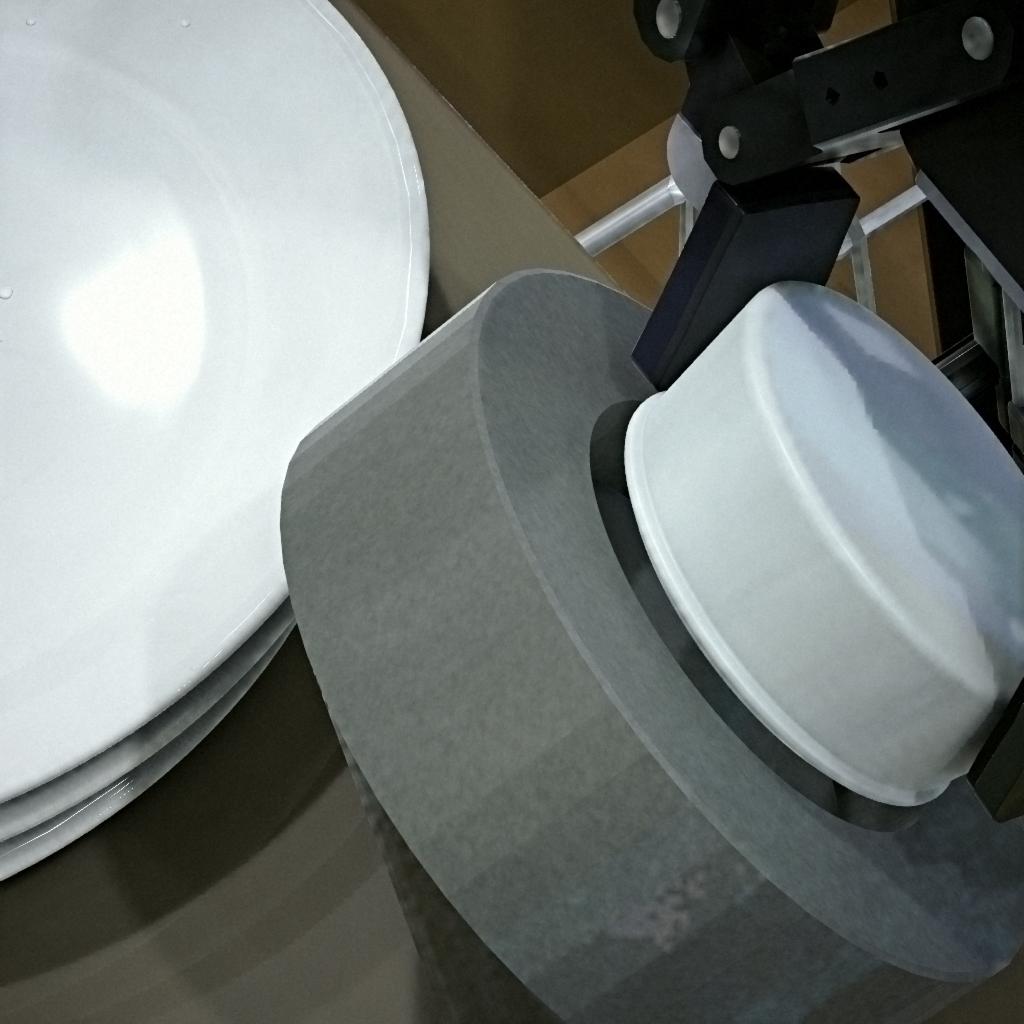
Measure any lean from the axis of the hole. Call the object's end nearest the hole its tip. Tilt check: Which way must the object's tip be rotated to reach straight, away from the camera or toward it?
The tip must be rotated 2° toward the camera.
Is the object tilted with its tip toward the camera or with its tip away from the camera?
It's tilted 2° with its tip away from the camera.
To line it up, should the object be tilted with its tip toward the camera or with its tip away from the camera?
Tilt it 2° with its tip toward the camera.
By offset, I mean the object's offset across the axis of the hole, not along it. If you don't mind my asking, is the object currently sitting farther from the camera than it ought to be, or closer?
closer
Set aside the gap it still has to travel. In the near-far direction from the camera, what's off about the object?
It's too near the camera.
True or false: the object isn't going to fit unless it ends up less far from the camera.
False
